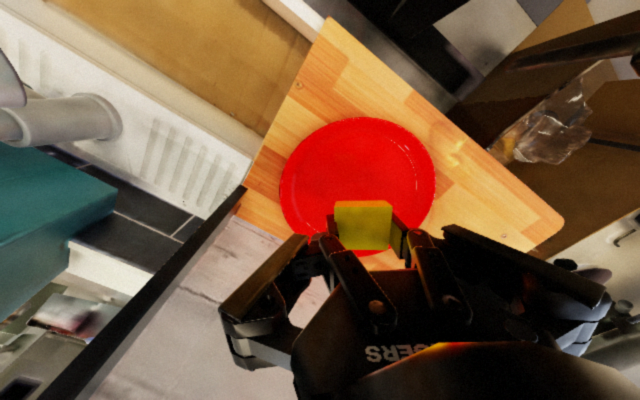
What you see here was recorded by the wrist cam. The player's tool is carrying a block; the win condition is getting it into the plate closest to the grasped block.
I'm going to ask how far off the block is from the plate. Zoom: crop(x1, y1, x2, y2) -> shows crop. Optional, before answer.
crop(150, 0, 500, 350)
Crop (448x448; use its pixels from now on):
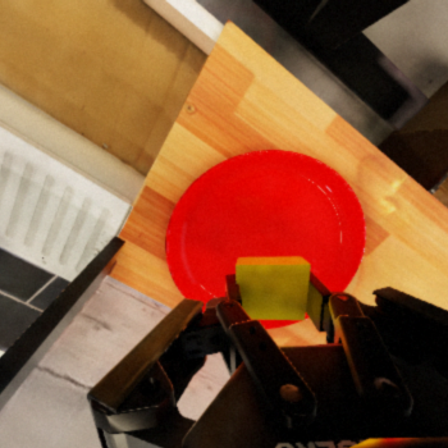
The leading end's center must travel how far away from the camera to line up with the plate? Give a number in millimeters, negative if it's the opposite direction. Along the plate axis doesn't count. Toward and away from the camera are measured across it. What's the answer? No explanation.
14.4
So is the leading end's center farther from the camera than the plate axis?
no
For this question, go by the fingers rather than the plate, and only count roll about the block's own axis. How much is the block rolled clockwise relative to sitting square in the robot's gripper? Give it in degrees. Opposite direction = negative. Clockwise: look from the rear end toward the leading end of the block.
-0.6
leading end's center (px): (268, 281)
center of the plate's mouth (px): (263, 255)
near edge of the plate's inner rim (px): (236, 158)
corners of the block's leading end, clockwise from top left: (238, 256), (301, 255), (297, 304), (240, 304)
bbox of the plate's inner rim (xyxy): [167, 153, 363, 328]
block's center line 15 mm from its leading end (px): (270, 294)
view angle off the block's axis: 34.0°
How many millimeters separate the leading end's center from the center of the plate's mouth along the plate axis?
Unclear from this far: roughly 54 to 80 mm. A closer look would help.
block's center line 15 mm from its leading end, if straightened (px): (272, 294)
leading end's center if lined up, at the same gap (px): (275, 297)
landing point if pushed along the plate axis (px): (258, 242)
